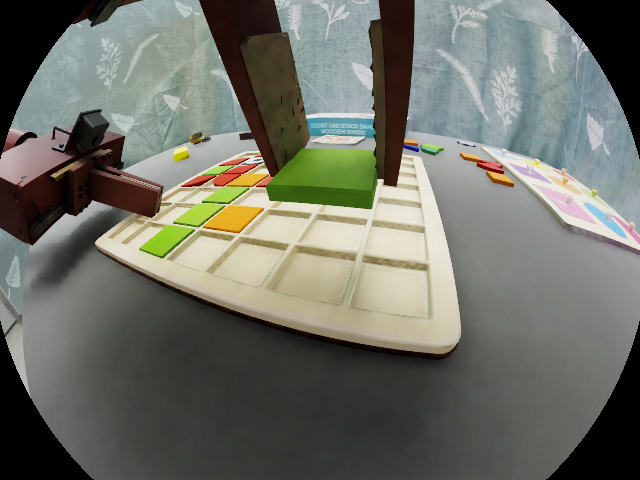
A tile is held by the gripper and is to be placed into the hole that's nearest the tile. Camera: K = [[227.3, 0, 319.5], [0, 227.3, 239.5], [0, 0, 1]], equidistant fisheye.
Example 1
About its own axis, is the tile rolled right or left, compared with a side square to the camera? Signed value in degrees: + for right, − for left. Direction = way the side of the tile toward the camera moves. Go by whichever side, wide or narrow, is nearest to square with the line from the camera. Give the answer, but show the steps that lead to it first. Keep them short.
Across its lower end, its midline runs from [288, 177] to [377, 182]
Square to the camera, that would run from [284, 183] to [376, 176]
So it's rolled about 17° left
Final answer: -17
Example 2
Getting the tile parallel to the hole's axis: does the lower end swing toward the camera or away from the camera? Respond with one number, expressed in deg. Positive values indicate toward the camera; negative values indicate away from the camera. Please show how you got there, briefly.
If it were straight, the tile would be seen about 70° from end-on
It's seen about 63° from end-on
Its upper end leans 70 - 63 = 7° toward the camera, so its lower end points away from the camera
Final answer: 7
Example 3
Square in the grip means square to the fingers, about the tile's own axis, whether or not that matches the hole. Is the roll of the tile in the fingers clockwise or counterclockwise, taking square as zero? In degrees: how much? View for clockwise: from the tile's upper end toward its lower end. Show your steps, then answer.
Across its lower end, its midline runs from [288, 177] to [377, 182]
Square in the fingers, that would run from [288, 176] to [377, 183]
So it's rolled about 2° counterclockwise
Final answer: 2° counterclockwise
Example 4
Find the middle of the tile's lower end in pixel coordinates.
[330, 179]
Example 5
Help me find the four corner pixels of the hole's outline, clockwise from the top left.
[294, 244], [357, 254], [339, 306], [264, 288]
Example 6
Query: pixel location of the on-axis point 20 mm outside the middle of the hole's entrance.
[309, 223]
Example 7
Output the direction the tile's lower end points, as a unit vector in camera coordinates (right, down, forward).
[0.10, 0.74, 0.67]
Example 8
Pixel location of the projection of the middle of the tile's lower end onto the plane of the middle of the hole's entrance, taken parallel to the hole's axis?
[333, 271]
